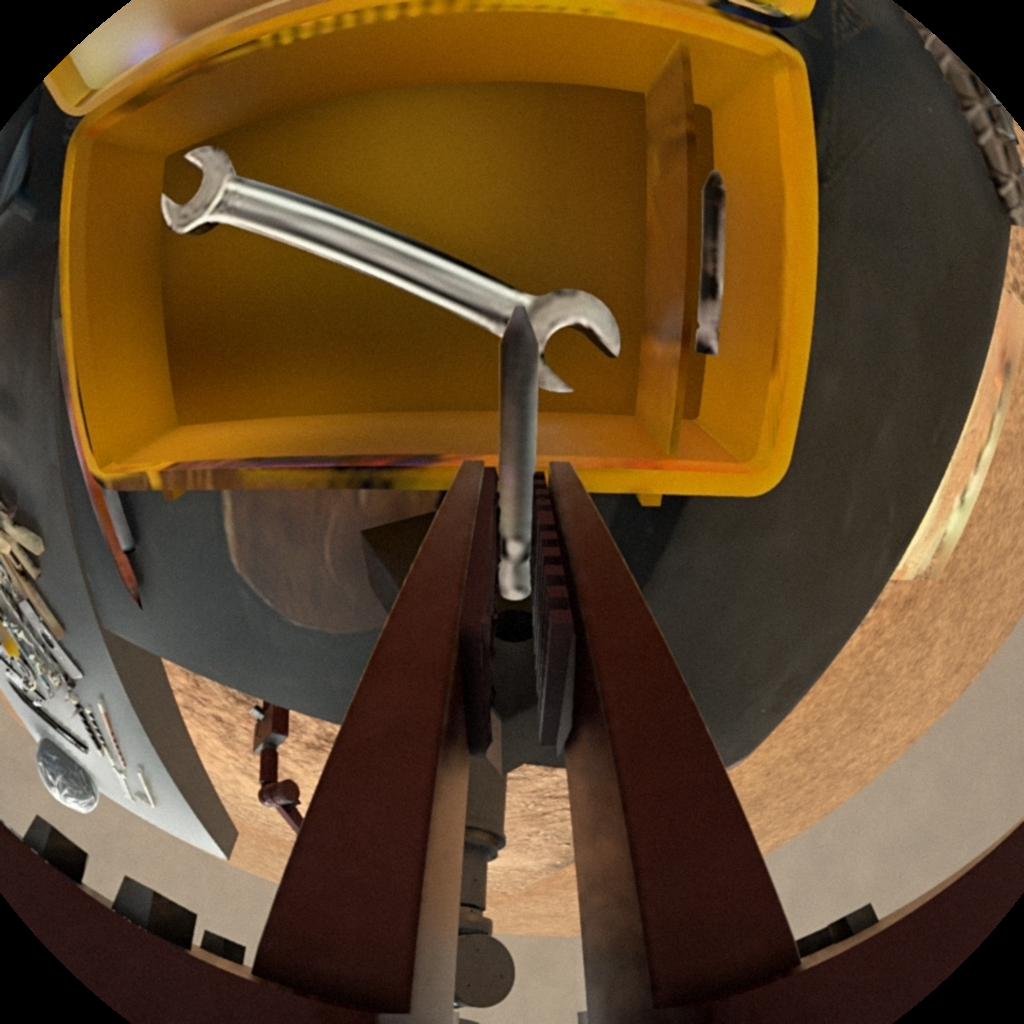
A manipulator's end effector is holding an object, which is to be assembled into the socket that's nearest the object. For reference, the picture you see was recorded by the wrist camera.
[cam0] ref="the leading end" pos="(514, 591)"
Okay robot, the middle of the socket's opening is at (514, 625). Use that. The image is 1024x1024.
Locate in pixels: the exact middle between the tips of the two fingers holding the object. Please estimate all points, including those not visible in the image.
(515, 519)
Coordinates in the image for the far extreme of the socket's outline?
(514, 609)
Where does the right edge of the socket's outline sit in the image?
(540, 625)
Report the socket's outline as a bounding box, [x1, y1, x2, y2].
[489, 609, 539, 642]
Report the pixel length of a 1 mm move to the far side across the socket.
3.3
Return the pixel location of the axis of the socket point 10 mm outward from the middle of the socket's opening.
(514, 584)
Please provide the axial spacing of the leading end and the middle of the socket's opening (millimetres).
5.2 mm
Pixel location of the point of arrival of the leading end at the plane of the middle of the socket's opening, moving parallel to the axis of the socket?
(514, 611)
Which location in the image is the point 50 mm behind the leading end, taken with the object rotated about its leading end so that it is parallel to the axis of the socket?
(518, 325)
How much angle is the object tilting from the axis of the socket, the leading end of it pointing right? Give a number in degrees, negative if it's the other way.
0
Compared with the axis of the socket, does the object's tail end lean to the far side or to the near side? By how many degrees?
0 degrees
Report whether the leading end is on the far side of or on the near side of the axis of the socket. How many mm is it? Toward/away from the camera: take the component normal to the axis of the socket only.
Far side, 4.2 mm
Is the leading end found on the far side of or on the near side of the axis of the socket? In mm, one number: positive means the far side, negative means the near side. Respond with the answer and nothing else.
4.2
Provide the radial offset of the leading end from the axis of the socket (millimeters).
4.2 mm
